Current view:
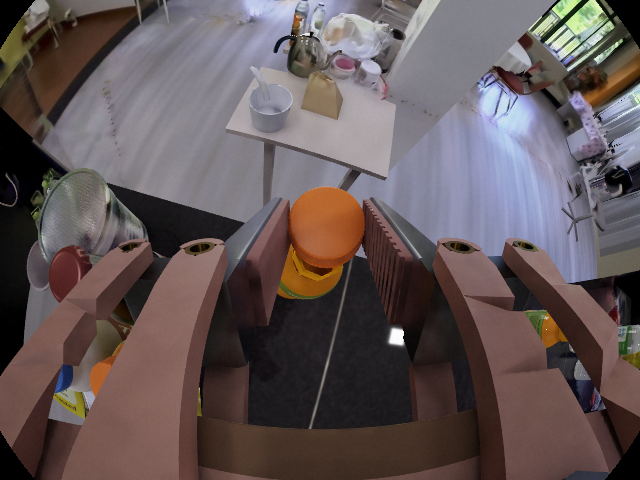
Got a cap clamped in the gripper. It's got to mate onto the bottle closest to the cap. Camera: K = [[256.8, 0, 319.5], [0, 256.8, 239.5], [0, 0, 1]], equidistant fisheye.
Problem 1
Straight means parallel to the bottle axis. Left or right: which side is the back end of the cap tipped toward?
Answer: Left
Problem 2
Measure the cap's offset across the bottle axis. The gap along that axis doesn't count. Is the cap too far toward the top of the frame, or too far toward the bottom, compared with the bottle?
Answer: Too far toward the top
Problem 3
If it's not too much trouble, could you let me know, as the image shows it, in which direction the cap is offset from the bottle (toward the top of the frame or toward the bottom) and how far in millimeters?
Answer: Toward the top of the frame, 6.1 mm
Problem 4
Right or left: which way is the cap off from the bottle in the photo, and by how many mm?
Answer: Left, 1.6 mm
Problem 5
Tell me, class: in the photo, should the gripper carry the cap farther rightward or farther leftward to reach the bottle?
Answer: It should carry it farther rightward.
